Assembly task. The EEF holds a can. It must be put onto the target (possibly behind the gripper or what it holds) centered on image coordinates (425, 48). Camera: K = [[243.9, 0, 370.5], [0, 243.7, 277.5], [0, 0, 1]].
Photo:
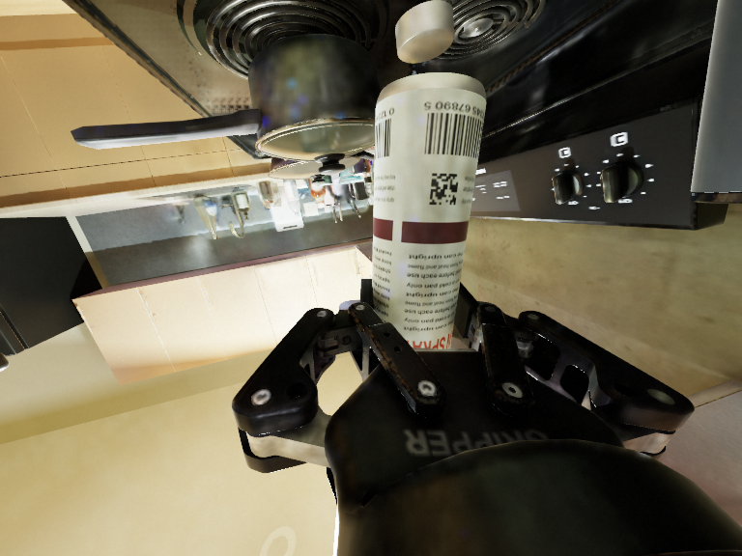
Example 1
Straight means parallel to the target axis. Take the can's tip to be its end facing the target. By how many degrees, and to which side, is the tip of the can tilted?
10° to the right
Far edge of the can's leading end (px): (430, 111)
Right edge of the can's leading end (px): (484, 91)
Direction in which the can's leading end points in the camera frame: [0.02, -0.94, -0.33]
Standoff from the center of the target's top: 19.0 mm
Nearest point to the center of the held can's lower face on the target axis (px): (428, 95)
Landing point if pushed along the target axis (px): (426, 48)
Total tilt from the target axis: 10 deg
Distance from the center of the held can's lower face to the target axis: 0.6 mm
